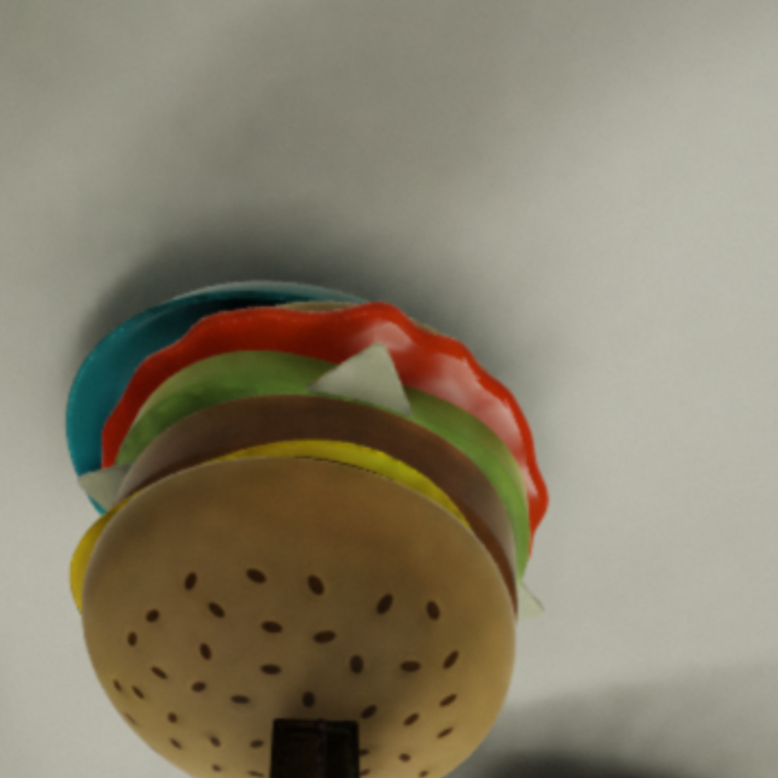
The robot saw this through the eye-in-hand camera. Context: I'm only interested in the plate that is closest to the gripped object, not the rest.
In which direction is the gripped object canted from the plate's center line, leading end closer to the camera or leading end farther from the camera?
farther

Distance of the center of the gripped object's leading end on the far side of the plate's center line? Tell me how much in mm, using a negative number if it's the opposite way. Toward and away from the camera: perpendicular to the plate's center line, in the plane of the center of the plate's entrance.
-20.1

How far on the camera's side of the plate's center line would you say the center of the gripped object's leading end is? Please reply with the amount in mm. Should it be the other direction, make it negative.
20.1

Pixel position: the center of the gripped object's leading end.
(335, 463)

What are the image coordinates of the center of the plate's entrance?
(293, 492)

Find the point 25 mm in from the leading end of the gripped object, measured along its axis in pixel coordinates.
(319, 552)

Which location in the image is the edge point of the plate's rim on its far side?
(258, 615)

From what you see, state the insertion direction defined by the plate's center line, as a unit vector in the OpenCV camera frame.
[0.19, -0.74, 0.65]

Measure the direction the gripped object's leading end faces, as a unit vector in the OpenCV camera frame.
[0.10, -0.64, 0.76]

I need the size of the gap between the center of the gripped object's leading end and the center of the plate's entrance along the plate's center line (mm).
7.4

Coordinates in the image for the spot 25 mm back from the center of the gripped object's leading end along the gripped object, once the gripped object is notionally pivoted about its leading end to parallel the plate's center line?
(306, 565)

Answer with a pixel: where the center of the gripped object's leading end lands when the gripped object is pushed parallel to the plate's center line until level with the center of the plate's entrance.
(343, 437)
